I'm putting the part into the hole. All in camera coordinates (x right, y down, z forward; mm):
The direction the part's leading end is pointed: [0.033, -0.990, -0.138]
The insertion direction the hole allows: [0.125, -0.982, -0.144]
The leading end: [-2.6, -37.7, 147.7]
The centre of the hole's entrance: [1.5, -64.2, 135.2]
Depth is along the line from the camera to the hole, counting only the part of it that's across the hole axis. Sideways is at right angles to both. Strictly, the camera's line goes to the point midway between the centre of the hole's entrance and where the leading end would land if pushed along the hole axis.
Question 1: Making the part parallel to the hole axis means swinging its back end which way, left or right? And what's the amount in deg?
Left, 5 degrees
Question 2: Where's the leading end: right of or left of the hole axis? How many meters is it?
Left, 0.0003 m
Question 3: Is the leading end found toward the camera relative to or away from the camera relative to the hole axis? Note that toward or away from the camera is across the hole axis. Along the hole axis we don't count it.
Away
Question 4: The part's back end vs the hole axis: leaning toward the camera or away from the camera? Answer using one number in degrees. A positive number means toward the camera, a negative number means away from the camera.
+1
